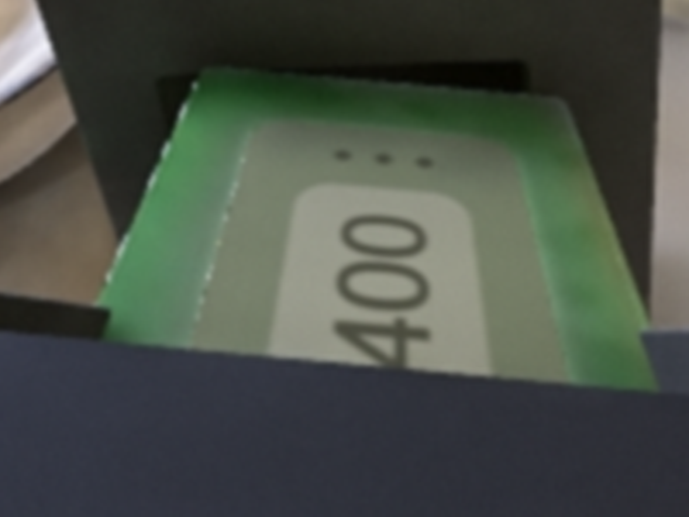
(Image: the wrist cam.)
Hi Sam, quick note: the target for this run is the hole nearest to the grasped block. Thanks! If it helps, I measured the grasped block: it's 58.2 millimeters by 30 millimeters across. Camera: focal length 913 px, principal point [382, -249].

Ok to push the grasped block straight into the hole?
No. Tilt the grasped block's rear end 19 deg farther from the camera, pivoting on its leading end. Turn it 10 deg counterclockwise, as seen from its rear end. Shift the grasped block 5 mm left. Then slide it straight in.
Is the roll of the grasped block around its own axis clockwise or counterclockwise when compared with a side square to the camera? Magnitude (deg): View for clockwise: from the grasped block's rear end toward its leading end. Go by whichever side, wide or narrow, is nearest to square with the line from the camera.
3 deg clockwise
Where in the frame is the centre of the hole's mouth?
[349, 138]
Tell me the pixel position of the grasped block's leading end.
[376, 166]
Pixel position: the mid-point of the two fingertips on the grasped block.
[369, 392]
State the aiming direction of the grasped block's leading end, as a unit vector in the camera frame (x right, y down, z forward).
[0.01, -0.12, 0.99]
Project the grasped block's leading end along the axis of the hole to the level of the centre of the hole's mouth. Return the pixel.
[377, 140]
